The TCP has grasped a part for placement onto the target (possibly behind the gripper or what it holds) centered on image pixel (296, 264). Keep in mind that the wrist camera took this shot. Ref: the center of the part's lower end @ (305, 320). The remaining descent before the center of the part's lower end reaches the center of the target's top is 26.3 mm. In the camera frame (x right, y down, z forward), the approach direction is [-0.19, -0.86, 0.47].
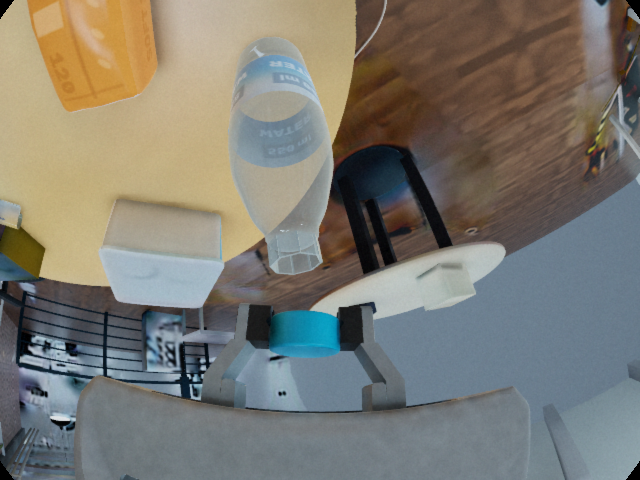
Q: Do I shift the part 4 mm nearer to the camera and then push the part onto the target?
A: Not yet. Tilt the part's back end 11.2° to the right and 5.8° further from the camera, pivoting on its leading end. Then make that move, and push it straight on.
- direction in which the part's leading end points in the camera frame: [0.01, -0.83, 0.56]
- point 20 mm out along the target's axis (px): (303, 304)
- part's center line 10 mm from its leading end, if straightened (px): (309, 341)
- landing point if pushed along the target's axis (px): (296, 267)
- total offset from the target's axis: 4 mm
